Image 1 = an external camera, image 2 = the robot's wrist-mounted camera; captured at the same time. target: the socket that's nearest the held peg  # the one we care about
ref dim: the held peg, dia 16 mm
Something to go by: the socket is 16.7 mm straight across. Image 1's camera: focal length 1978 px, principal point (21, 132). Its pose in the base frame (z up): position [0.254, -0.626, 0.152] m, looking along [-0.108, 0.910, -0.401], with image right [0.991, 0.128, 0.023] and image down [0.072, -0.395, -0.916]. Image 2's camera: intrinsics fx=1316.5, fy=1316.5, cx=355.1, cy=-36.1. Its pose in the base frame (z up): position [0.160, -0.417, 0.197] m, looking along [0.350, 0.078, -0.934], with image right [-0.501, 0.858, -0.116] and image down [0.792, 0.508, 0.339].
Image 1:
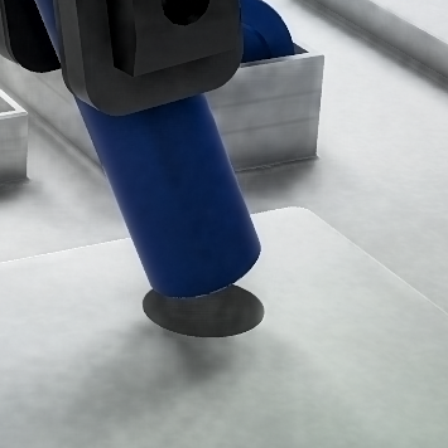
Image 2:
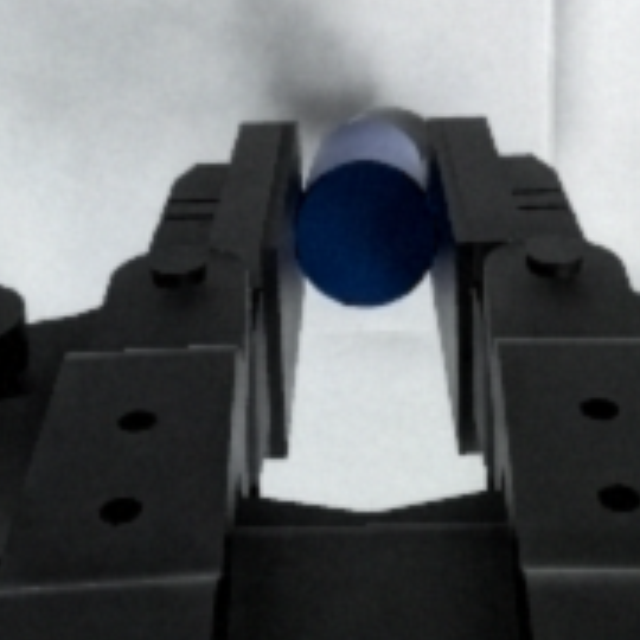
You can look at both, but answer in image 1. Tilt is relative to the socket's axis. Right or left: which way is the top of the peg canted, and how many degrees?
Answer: Left, 21 degrees
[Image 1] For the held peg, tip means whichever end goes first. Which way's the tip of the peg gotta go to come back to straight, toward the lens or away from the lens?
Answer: Toward
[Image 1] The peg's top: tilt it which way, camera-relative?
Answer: Away from the camera.
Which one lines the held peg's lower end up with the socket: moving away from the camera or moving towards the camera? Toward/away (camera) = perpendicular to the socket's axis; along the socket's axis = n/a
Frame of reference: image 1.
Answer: away
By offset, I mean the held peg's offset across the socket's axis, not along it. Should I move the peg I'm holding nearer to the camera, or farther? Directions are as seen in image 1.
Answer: I should move it farther.
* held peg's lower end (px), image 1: (205, 265)
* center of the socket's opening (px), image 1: (203, 306)
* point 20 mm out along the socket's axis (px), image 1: (212, 177)
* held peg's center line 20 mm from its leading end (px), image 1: (158, 143)
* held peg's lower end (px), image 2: (367, 174)
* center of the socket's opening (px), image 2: (390, 158)
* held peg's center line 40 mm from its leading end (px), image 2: (365, 220)
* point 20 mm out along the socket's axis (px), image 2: (376, 227)
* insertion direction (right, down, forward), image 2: [0.12, -0.34, 0.93]
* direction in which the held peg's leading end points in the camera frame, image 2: [0.01, 0.03, 1.00]
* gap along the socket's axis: 8.1 mm
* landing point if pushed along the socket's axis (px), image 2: (373, 147)
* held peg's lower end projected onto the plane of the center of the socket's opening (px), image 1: (202, 317)
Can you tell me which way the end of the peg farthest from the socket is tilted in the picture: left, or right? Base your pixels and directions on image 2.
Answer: Right
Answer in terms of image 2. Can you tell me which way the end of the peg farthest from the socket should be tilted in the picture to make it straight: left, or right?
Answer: Left
